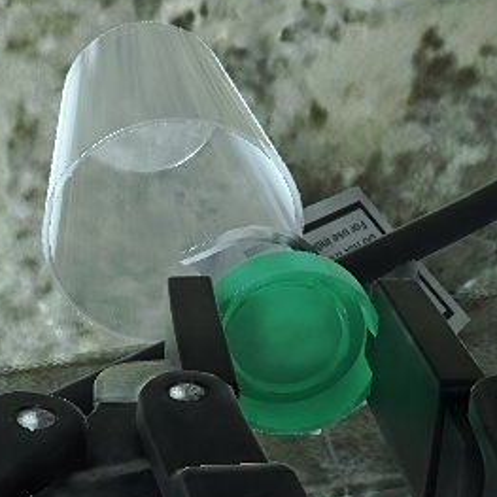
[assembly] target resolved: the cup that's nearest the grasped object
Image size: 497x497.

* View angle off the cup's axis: 30 degrees
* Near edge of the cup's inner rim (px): [140, 128]
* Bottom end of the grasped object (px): [283, 330]
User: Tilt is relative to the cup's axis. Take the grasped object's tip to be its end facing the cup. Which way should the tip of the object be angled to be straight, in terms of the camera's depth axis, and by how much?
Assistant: Toward the camera, 8°
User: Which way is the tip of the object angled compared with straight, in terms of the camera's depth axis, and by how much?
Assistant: Away from the camera, 8°
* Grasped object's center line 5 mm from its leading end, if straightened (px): [288, 347]
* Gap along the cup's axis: 36 mm
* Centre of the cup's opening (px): [173, 238]
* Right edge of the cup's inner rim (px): [294, 204]
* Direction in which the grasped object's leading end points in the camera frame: [0.02, -0.37, 0.93]
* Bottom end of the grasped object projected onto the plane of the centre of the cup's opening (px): [248, 230]
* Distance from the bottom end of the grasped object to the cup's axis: 15 mm
